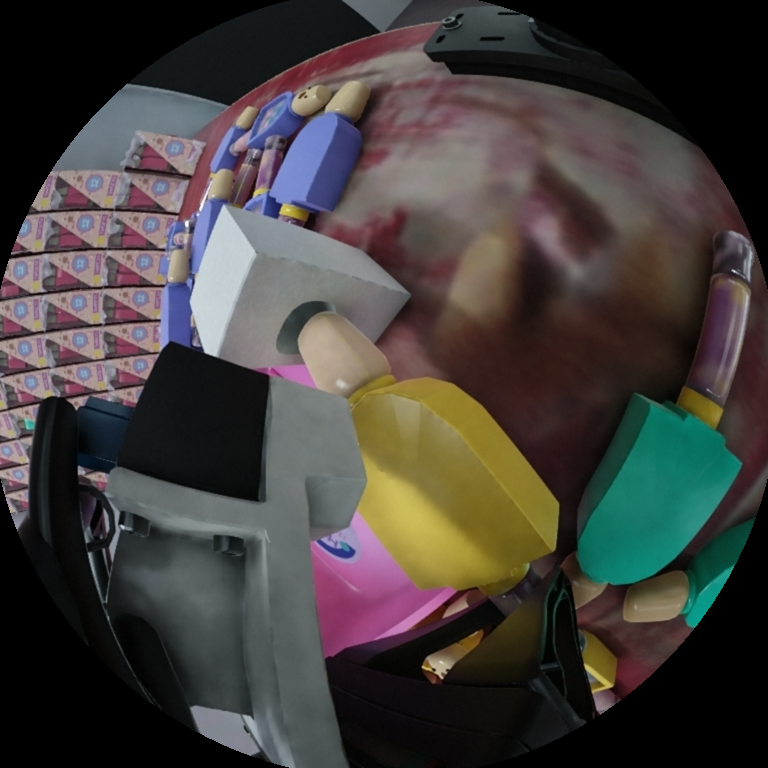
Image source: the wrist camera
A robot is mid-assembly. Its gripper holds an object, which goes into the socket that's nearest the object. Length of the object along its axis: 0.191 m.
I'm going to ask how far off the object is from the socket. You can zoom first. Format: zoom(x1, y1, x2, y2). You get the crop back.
zoom(200, 230, 530, 560)
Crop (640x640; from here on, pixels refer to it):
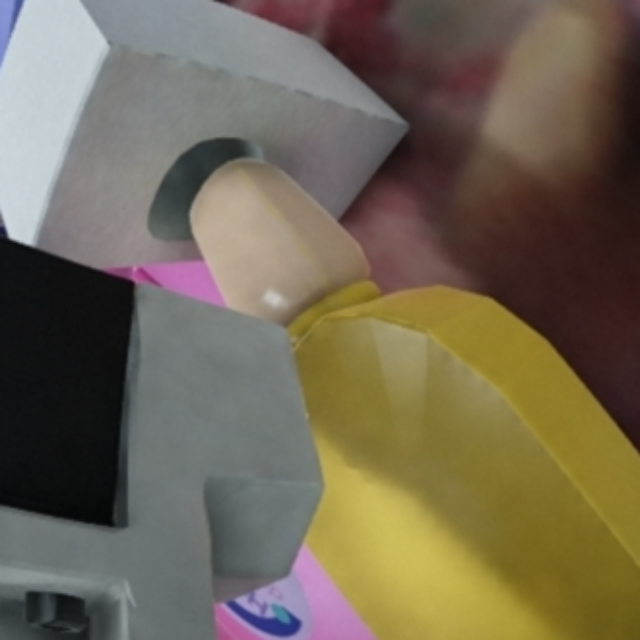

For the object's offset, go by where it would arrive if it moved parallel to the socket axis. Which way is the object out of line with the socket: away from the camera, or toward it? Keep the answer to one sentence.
It is out of line away from the camera.

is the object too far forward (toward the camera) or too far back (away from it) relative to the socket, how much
too far back, 2.2 mm

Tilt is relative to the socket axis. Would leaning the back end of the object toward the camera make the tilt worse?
No

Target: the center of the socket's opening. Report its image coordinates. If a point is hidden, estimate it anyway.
[206, 192]

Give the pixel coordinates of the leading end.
[226, 188]

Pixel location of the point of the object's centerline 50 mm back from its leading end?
[368, 382]

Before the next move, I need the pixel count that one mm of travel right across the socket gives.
4.8

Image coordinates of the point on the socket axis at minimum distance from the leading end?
[207, 195]

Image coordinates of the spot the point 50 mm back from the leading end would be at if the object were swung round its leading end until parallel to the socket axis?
[369, 377]

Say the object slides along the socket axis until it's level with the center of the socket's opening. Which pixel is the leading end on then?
[225, 186]
